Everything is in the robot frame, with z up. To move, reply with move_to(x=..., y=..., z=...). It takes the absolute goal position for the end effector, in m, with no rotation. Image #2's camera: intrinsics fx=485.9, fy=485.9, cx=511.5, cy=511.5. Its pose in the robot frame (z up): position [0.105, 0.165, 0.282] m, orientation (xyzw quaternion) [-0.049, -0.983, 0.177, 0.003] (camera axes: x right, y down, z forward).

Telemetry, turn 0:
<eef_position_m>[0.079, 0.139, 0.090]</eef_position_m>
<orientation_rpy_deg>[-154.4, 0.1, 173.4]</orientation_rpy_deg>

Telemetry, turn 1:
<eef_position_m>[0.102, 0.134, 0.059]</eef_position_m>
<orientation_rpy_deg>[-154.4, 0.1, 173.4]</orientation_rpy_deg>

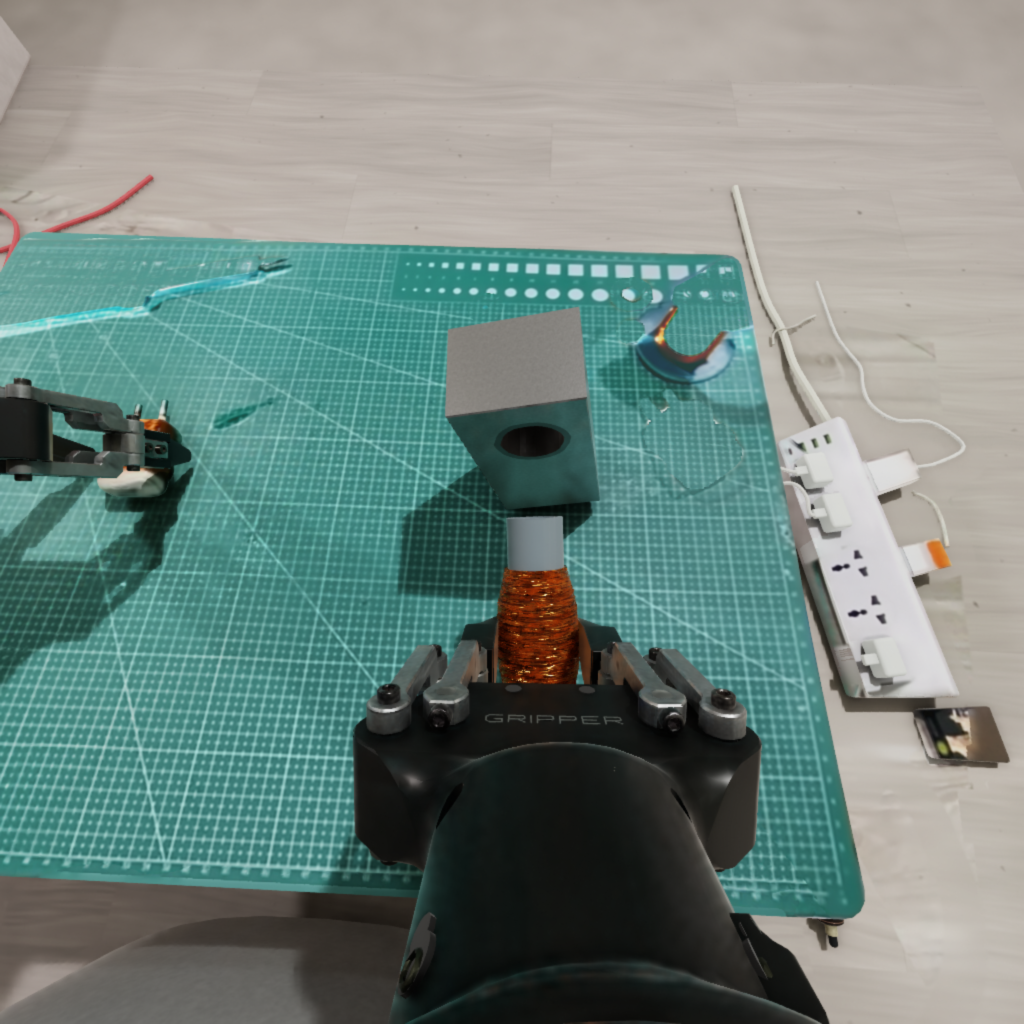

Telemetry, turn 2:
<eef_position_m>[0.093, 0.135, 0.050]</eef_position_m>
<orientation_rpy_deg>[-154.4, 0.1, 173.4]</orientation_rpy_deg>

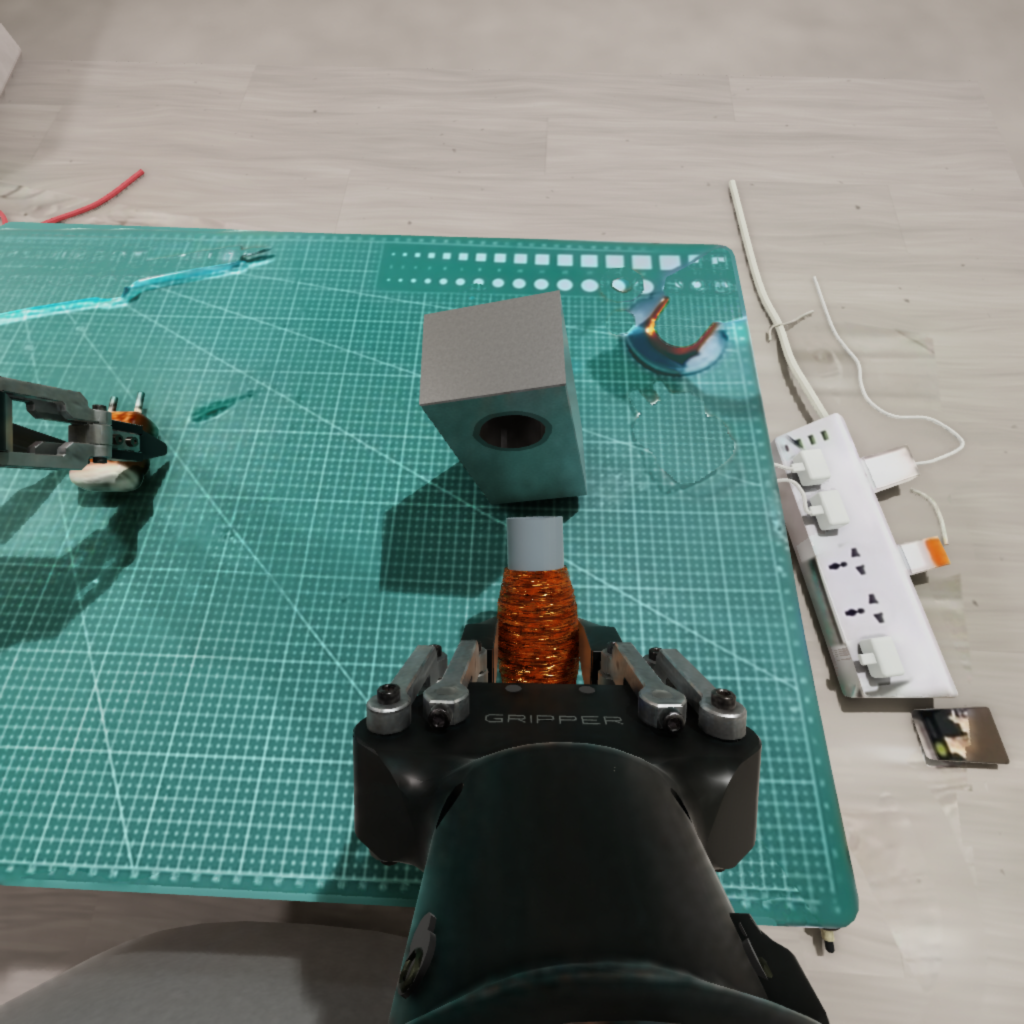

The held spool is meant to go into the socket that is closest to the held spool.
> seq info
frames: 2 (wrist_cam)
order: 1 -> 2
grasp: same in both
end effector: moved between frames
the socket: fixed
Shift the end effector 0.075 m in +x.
move_to(x=0.168, y=0.135, z=0.050)
